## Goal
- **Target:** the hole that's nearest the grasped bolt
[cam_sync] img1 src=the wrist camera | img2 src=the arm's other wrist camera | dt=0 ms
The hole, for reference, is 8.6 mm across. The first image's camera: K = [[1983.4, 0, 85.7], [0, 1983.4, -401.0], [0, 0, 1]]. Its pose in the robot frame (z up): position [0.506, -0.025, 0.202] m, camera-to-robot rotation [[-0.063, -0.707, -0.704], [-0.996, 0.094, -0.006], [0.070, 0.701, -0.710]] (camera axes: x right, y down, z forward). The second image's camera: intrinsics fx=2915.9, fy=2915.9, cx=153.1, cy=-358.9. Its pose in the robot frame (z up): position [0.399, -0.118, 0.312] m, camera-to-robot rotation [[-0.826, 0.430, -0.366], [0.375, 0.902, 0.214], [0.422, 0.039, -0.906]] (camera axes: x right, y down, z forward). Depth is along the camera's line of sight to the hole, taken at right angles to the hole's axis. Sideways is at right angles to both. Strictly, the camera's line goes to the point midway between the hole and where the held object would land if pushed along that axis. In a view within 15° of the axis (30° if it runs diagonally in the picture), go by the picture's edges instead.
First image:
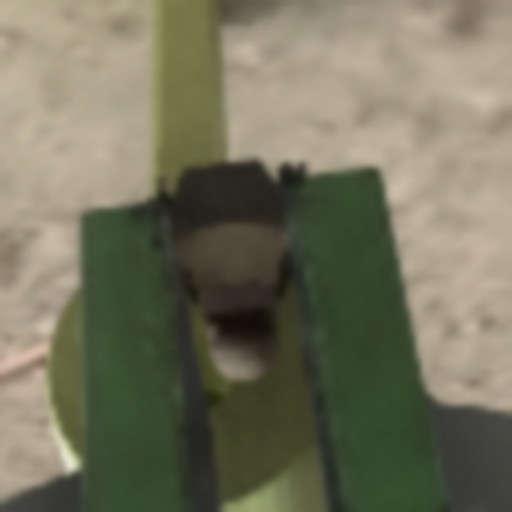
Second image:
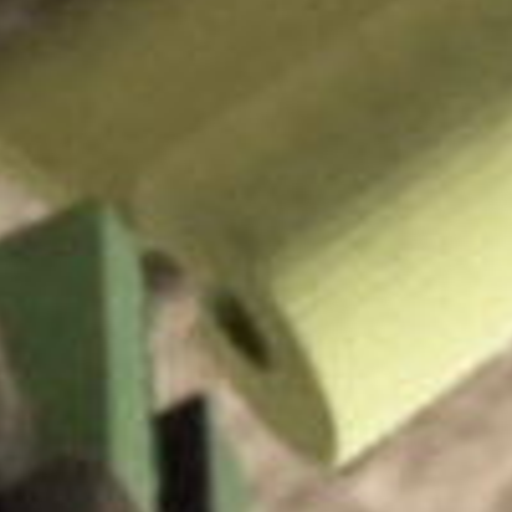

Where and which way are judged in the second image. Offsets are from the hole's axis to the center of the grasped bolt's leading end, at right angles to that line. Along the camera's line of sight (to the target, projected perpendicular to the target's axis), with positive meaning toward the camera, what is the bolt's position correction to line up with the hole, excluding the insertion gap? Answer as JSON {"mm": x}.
{"mm": -2.3}
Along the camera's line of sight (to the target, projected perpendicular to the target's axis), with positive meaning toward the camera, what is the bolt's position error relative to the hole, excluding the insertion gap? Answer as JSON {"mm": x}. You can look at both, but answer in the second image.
{"mm": 2.3}
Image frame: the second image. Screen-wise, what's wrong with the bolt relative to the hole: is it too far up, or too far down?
It's too far up on the screen.
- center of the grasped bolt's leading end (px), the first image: (243, 347)
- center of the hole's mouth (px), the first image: (186, 365)
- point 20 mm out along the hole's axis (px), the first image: (166, 256)
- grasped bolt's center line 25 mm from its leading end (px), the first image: (229, 221)
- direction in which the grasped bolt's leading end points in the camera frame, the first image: [0.10, 0.66, 0.74]
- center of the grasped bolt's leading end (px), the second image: (177, 282)
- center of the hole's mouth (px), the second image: (233, 321)
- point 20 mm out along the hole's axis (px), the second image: (1, 483)
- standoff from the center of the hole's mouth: 2.5 mm
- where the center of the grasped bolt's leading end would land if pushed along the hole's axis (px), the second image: (205, 262)
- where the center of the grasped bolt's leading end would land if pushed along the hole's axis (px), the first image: (245, 359)
